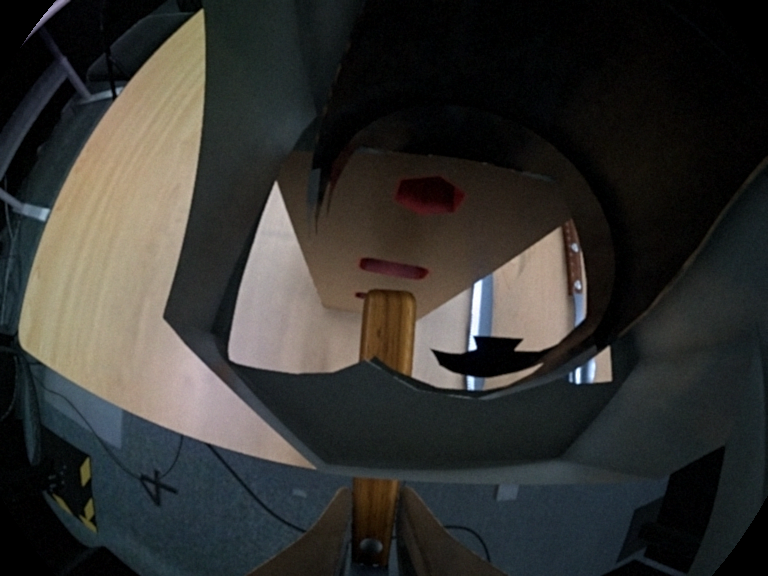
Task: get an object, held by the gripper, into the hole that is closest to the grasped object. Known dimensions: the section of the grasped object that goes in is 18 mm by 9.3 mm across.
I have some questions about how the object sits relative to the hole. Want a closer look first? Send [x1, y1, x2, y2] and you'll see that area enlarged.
[310, 230, 470, 390]
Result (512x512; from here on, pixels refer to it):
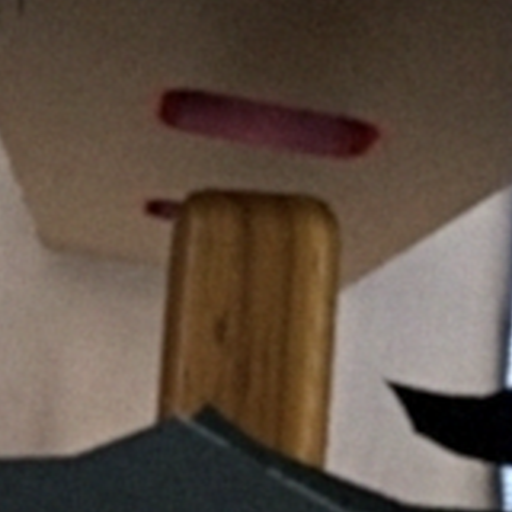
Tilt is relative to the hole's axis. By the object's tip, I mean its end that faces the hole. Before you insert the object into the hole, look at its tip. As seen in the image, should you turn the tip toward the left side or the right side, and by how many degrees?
The right side, 4 degrees
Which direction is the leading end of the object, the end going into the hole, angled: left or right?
left
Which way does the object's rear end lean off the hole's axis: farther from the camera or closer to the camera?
Closer
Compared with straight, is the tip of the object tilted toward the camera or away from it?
The tip is tilted 2° away from the camera.
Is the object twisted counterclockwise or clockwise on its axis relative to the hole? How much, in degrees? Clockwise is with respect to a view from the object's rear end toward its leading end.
Counterclockwise, 7°
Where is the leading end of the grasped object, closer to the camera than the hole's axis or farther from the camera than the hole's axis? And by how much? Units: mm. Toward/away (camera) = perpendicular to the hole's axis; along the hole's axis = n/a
Farther, 4.8 mm
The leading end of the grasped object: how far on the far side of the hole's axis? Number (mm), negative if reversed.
4.8
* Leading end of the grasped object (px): [258, 193]
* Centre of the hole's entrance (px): [266, 126]
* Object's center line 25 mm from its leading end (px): [242, 426]
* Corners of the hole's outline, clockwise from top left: [161, 82], [390, 124], [356, 163], [155, 127]
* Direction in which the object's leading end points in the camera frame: [0.07, -0.95, 0.30]
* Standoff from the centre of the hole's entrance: 6.1 mm
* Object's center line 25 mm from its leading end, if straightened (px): [224, 424]
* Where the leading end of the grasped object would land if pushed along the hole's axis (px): [266, 140]
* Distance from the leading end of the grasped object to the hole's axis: 4.8 mm
